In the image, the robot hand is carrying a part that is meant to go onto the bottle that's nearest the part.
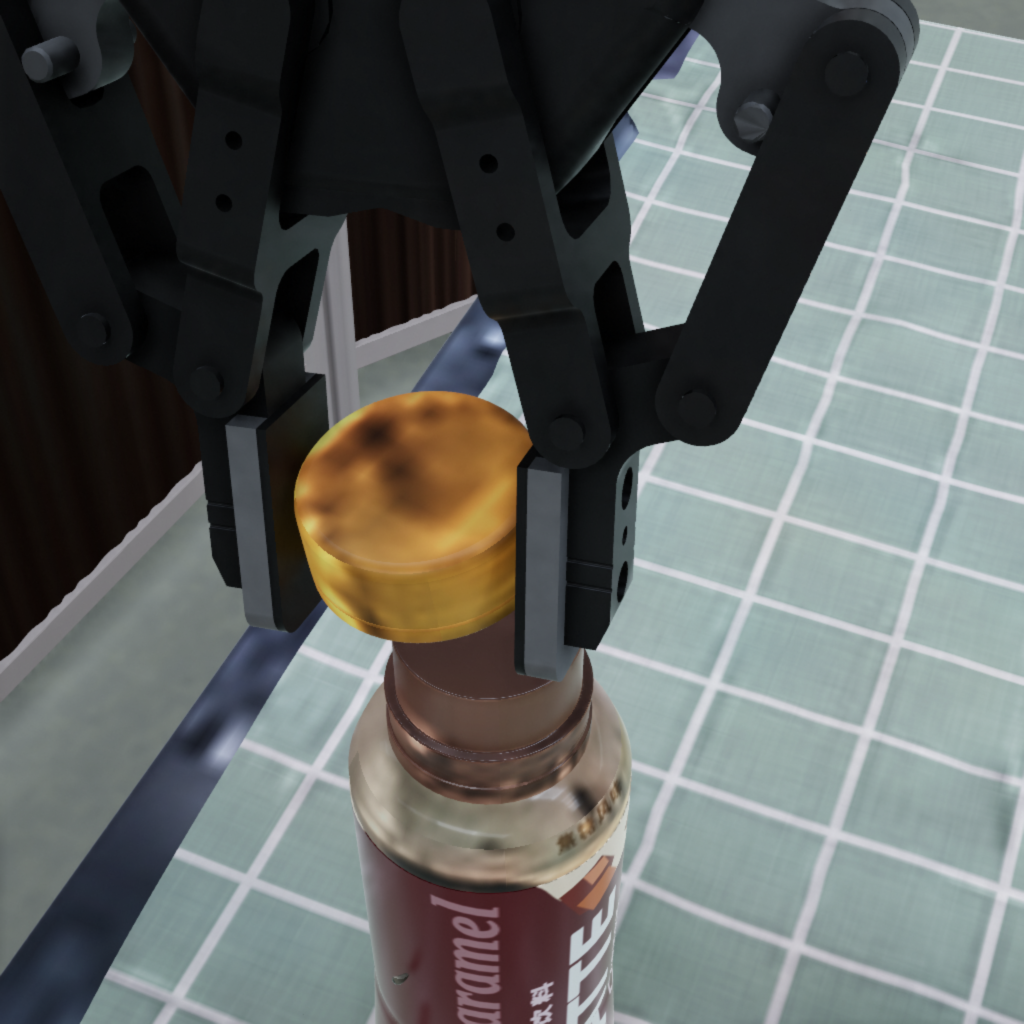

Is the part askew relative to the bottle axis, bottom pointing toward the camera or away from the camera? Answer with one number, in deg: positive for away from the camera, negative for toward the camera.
4
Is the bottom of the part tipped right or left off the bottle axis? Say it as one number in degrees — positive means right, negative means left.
7
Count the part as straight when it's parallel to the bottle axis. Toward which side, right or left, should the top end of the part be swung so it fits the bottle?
right
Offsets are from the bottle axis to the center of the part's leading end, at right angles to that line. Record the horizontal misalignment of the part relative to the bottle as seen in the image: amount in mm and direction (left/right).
9.1 mm left
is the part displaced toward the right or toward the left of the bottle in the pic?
toward the left
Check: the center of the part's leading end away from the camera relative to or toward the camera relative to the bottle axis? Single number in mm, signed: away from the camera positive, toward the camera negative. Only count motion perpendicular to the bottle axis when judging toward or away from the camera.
-8.8
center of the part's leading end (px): (432,544)
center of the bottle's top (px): (488,623)
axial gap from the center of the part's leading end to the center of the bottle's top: 29.5 mm
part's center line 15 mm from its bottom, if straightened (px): (430,476)
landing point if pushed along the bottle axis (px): (436,662)
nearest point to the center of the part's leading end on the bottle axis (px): (488,504)
